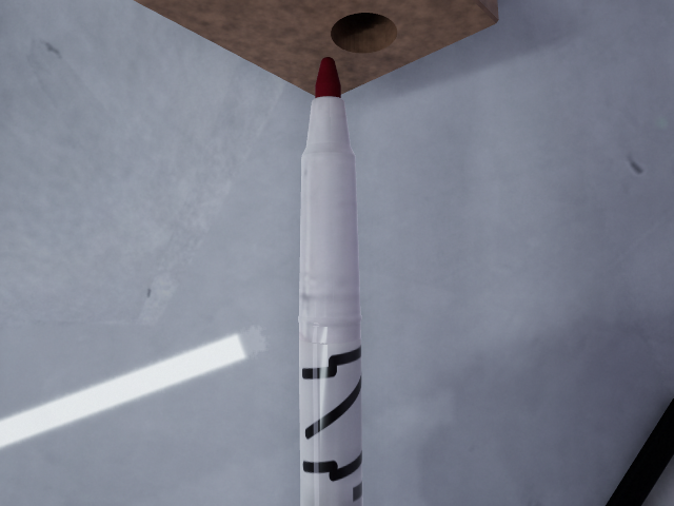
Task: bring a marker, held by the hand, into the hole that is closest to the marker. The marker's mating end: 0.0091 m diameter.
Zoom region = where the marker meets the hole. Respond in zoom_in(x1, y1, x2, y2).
zoom_in(150, 0, 470, 320)
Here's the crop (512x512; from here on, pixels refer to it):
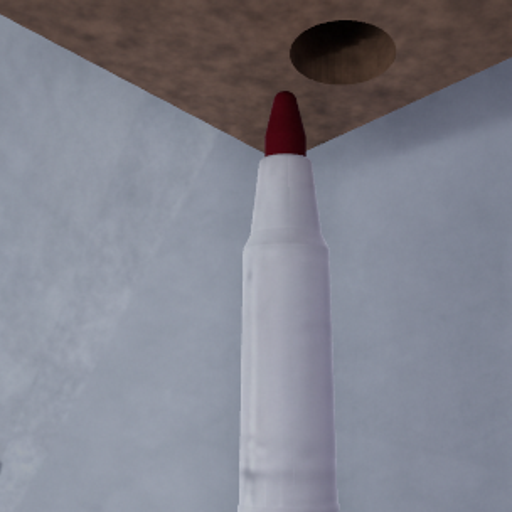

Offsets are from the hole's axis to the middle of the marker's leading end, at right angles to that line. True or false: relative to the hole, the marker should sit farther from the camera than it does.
False

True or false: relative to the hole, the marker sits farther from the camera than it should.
True

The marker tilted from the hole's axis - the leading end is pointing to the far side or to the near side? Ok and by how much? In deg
near side, 14°

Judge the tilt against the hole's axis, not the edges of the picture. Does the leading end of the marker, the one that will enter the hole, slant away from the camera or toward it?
toward

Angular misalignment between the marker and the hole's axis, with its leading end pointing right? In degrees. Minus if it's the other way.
0

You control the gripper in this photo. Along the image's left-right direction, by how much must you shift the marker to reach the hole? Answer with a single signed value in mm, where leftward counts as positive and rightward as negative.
-5 mm
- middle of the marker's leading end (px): [284, 92]
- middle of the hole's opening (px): [342, 54]
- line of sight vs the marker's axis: 71°
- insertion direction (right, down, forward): [0.00, -0.97, 0.23]
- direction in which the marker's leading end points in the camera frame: [-0.01, -1.00, -0.01]
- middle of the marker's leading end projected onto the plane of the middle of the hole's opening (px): [285, 65]
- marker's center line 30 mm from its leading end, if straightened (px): [282, 408]
